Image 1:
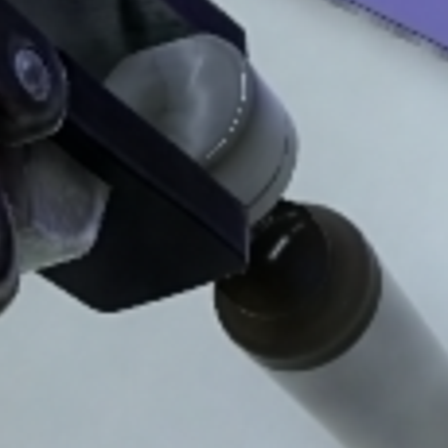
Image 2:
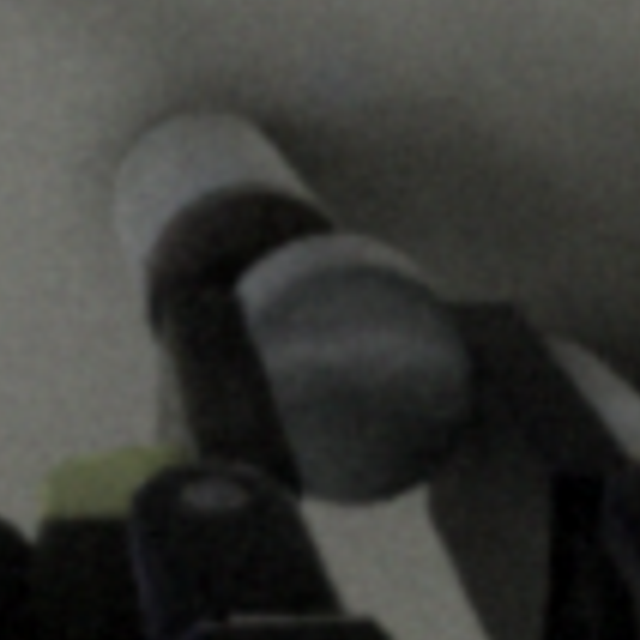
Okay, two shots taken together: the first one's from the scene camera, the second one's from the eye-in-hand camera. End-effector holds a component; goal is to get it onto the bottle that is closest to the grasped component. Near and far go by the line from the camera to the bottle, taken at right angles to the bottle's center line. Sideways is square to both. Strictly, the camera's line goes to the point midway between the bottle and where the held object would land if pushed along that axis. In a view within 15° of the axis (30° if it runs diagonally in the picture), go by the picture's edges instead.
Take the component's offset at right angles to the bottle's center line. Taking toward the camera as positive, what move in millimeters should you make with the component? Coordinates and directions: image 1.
-4 mm
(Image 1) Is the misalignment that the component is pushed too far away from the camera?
No
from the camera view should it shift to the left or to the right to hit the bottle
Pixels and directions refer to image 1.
to the left
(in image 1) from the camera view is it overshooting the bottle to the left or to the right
to the right
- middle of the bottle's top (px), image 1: x=264, y=250
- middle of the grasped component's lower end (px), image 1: x=216, y=163
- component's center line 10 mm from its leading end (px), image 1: x=180, y=121
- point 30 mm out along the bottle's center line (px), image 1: x=165, y=142
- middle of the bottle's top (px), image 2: x=269, y=322
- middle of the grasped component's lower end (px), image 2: x=331, y=347
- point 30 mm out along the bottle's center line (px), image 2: x=320, y=412
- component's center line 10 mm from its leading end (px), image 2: x=352, y=379
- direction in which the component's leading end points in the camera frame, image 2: [-0.06, -0.16, 0.99]
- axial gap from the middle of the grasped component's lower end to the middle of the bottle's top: 2.6 cm
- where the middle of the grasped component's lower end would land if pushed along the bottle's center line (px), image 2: x=286, y=278
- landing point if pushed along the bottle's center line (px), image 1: x=296, y=254
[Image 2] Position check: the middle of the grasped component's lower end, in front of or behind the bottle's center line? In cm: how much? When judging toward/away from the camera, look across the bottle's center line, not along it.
0.3 cm in front
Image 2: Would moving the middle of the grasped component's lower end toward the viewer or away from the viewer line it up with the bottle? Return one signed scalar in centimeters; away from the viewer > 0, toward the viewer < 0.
0.3
